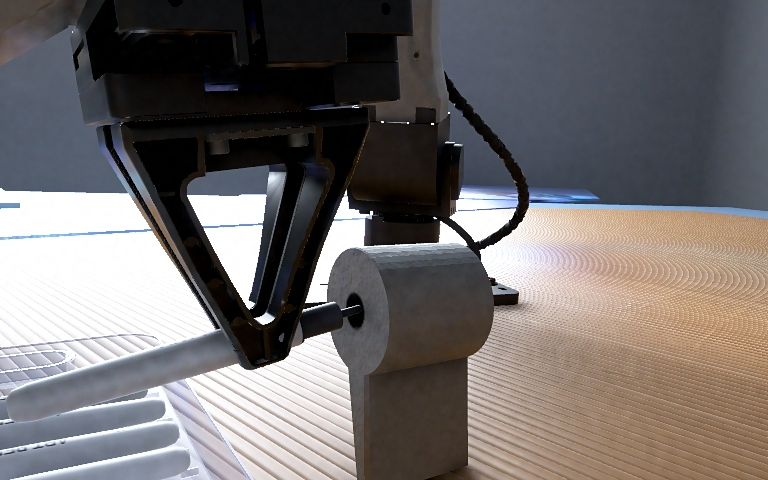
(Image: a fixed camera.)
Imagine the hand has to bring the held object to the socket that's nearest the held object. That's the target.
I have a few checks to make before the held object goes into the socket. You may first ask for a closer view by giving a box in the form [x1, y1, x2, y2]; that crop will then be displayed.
[280, 250, 400, 370]
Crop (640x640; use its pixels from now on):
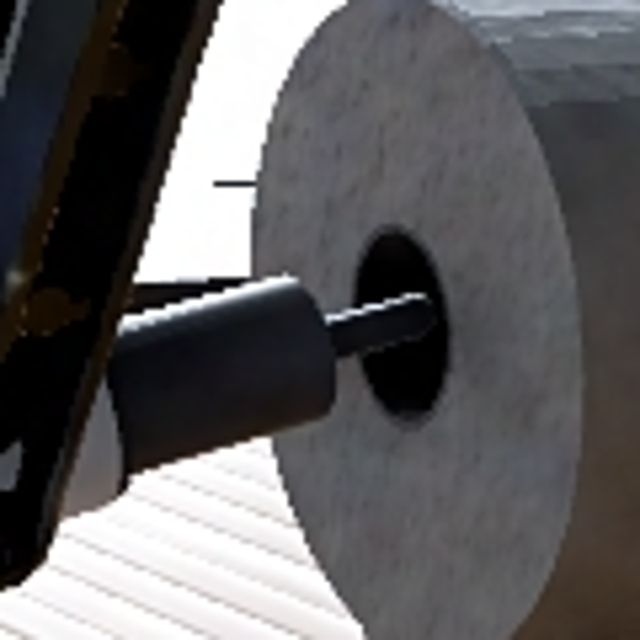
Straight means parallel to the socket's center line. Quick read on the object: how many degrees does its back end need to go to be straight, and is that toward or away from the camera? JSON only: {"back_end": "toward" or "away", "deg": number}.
{"back_end": "toward", "deg": 3}
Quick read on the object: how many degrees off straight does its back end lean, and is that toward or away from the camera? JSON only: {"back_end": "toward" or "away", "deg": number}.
{"back_end": "away", "deg": 3}
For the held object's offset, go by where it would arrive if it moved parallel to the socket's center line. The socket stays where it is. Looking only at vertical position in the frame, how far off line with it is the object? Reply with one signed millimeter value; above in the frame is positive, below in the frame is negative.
+0.7 mm
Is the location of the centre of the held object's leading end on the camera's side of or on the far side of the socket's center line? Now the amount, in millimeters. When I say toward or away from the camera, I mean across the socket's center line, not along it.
5.7 mm to the camera's side
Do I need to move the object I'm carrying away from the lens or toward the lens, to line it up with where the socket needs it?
I need to move it away from the lens.
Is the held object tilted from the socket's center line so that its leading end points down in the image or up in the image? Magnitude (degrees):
8 deg up
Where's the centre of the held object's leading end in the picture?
[433, 310]
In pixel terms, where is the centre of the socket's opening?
[399, 326]
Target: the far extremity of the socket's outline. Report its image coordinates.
[355, 331]
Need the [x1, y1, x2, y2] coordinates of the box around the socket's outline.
[354, 231, 447, 421]
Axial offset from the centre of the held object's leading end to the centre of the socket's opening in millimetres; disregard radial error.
0.6 mm
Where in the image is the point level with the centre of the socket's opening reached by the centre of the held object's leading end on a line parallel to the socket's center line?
[441, 310]
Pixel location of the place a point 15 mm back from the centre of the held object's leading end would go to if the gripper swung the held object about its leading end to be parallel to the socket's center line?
[221, 335]
